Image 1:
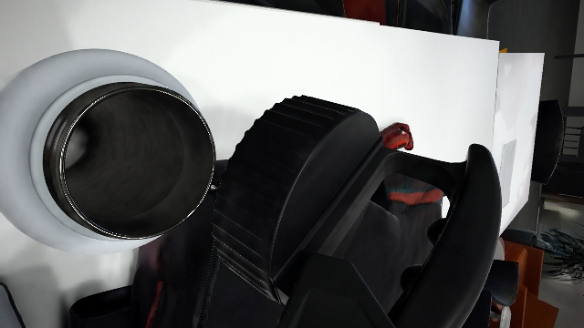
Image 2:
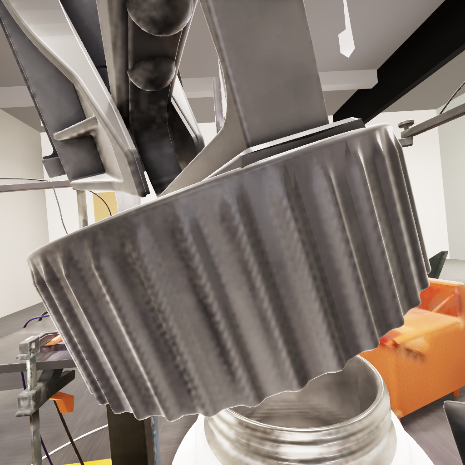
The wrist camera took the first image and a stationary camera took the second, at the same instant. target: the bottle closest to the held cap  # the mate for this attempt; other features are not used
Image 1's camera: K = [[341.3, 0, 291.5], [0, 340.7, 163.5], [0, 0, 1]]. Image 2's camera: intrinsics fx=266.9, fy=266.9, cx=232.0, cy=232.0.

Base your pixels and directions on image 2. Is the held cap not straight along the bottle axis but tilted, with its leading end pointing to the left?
No

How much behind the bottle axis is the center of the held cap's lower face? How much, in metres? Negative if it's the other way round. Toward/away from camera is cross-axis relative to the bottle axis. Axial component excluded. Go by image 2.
-0.033

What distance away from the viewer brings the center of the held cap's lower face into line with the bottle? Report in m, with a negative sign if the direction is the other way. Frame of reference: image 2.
0.033

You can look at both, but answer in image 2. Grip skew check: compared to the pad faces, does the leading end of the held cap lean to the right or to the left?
Right

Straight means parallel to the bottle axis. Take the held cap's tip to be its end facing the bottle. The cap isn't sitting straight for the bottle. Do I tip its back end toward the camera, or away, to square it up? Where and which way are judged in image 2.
Away

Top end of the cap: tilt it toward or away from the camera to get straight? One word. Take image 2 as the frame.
away

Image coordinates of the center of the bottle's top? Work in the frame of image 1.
(150, 164)

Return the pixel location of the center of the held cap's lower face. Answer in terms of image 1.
(281, 185)

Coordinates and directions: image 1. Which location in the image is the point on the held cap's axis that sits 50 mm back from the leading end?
(413, 247)

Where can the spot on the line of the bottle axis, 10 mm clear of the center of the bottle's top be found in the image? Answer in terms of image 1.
(162, 167)

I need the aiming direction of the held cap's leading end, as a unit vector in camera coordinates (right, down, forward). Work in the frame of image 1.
[-0.80, -0.33, 0.50]

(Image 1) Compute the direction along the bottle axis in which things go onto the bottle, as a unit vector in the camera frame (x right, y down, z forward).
[-0.70, -0.12, 0.70]

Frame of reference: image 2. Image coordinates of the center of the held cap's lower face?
(248, 289)

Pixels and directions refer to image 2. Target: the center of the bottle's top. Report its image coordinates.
(289, 369)

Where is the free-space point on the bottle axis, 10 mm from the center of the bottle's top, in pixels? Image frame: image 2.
(287, 340)

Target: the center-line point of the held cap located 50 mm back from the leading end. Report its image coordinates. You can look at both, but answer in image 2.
(166, 67)

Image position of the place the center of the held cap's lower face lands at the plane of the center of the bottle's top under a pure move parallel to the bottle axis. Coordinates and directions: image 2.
(260, 445)

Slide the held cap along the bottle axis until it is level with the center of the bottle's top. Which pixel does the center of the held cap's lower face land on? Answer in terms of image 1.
(227, 172)
